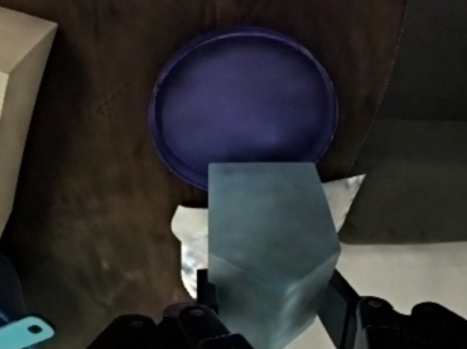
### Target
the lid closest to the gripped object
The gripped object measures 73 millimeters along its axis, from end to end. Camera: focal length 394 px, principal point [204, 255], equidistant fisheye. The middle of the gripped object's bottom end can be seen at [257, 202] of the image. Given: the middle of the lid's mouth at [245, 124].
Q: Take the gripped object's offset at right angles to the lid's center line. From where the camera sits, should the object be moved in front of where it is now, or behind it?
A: in front
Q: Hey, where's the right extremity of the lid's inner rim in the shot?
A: [335, 108]
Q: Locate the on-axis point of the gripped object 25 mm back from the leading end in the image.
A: [264, 239]
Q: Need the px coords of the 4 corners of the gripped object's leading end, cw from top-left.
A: [208, 161], [314, 161], [297, 236], [208, 238]
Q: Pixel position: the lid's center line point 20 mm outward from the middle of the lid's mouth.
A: [250, 146]
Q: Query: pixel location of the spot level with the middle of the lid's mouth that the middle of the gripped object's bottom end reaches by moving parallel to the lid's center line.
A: [251, 172]
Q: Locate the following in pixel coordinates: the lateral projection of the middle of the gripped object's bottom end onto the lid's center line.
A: [251, 151]
